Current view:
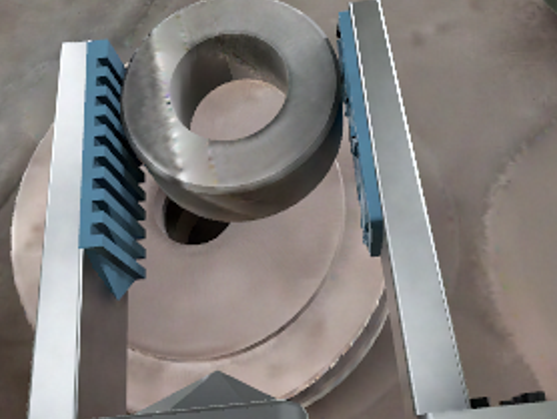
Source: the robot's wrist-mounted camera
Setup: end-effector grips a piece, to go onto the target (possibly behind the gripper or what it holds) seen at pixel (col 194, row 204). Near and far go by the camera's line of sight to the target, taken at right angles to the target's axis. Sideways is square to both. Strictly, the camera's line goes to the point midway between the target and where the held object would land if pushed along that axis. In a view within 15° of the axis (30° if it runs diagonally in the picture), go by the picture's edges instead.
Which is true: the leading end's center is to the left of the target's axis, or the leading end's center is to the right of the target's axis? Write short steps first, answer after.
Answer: Leading end at [242, 126], target at [194, 204]
Gap along the axis ≈ 42.0 mm
Pushed straight on, it lands at [270, 193]
Its miss has a component of 71.6 px right
Scale that way ≈ 3.74 px/mm
Offset = 71.6 / 3.74 = 19.1 mm
Answer: Right
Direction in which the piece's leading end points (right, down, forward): [0.11, 0.43, 0.90]
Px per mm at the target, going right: 3.7
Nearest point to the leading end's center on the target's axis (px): [147, 141]
